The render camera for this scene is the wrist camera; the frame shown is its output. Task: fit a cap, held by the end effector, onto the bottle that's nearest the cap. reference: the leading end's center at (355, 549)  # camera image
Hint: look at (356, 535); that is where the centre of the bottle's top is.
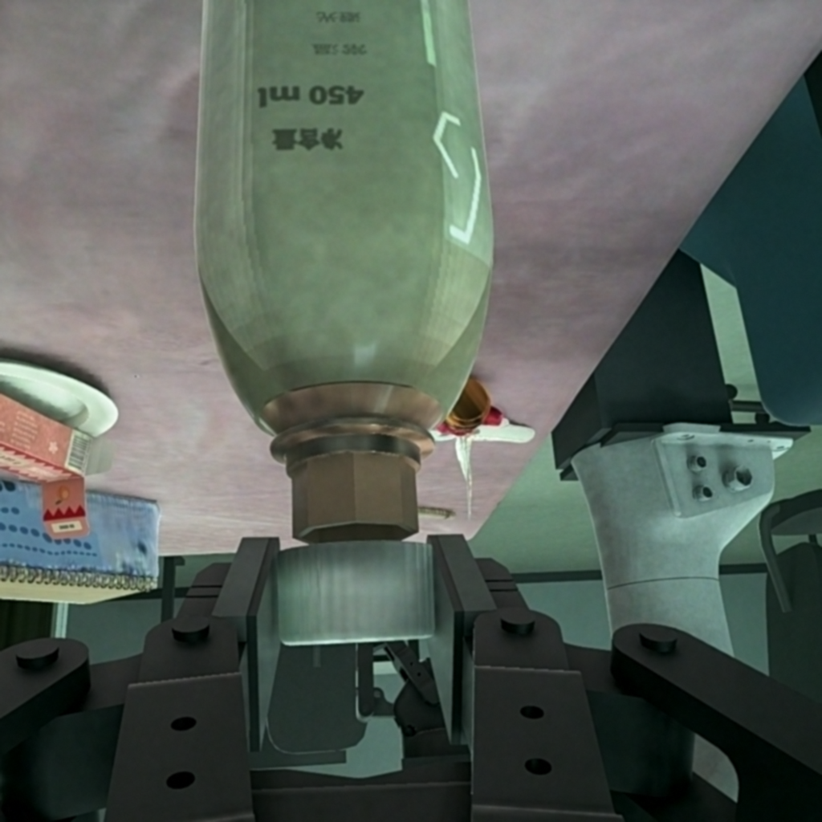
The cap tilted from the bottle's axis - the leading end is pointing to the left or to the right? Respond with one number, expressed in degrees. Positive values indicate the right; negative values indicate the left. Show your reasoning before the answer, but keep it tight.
Leading end at (355, 549)
10 mm back along its center line: (357, 604)
If it were straight, that would be at (357, 604)
The difference has a component of 0.2 px to the left
At about 5.52 px/mm, that's 0.2 / 5.52 = 0.0 mm
Its rear end leans asin(0.0 / 10) = 0° that way
So: 0

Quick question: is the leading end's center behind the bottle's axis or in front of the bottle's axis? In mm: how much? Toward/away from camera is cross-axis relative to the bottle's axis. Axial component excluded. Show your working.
Leading end at (355, 549), bottle at (356, 535)
Gap along the axis ≈ 2.7 mm
Pushed straight on, it lands at (355, 535)
Its miss has a component of 0.1 px toward the viewer
Scale that way ≈ 1.12 px/mm
Offset = 0.1 / 1.12 = 0.1 mm
So: 0.1 mm in front

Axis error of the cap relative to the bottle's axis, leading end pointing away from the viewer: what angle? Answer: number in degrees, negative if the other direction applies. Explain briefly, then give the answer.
If it were straight, the cap would be seen about 79° from end-on
It's seen about 84° from end-on
Its rear end leans 84 - 79 = 5° away from the viewer, so its leading end points toward the viewer
So: -5
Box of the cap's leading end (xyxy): [277, 540, 432, 557]
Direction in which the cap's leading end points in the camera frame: [-0.05, -0.96, 0.26]
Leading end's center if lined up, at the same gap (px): (356, 549)
